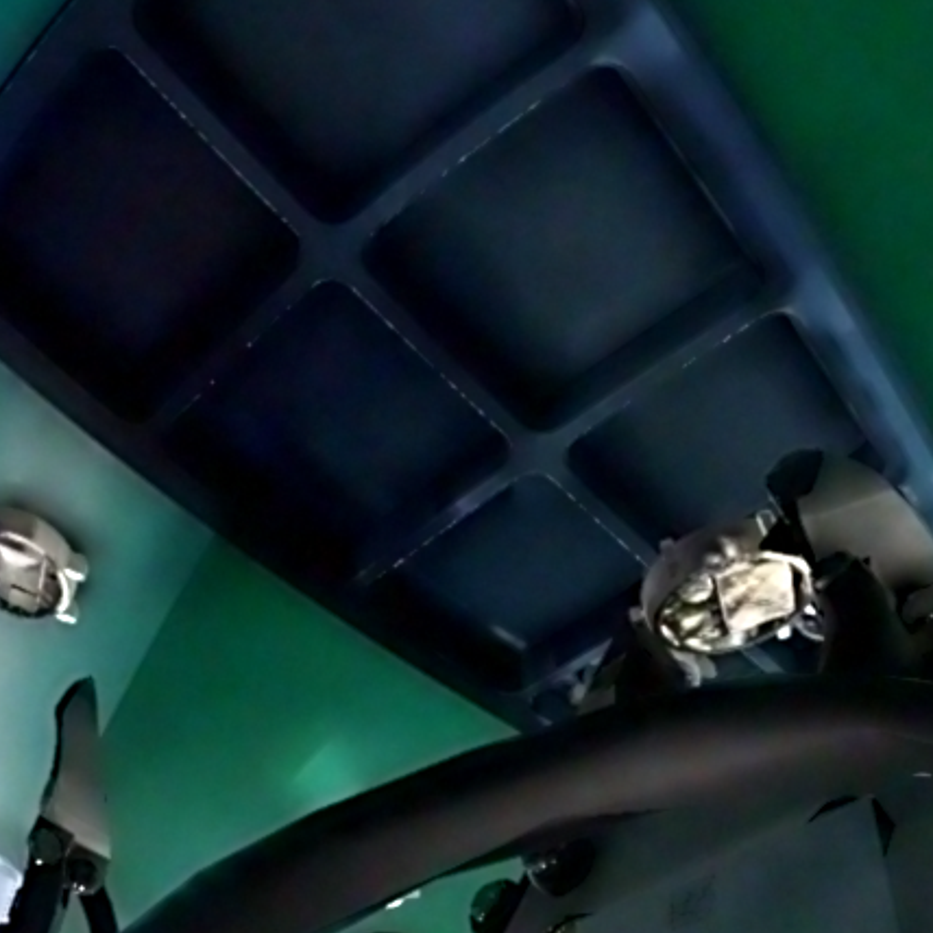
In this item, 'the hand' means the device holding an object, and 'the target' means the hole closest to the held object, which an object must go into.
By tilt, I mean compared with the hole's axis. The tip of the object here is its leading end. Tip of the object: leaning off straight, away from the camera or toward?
Toward
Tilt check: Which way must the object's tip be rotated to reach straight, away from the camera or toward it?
The tip must be rotated 8.4° away from the camera.
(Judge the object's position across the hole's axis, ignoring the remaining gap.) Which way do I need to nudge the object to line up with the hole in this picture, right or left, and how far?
Right, 10.7 mm
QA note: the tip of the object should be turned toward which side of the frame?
Right
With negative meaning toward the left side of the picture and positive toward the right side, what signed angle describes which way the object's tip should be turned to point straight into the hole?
+1.9°
